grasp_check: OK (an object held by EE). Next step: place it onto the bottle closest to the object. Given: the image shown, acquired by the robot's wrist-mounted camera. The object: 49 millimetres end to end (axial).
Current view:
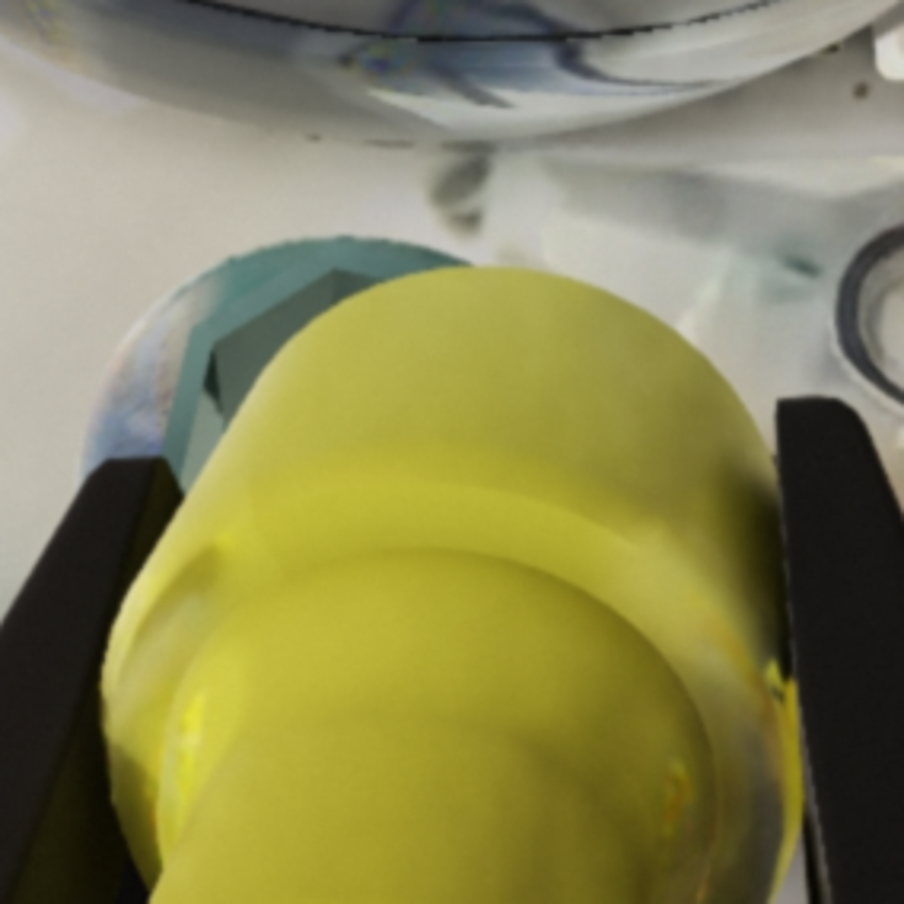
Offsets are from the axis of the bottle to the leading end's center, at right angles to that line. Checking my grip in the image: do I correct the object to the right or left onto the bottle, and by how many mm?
Left, 6.2 mm
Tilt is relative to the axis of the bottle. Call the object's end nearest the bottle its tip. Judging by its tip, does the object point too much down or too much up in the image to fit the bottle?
up
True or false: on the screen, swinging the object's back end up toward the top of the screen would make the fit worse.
False
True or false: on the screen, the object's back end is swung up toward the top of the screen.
False
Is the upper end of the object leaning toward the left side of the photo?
Yes
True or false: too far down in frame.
True
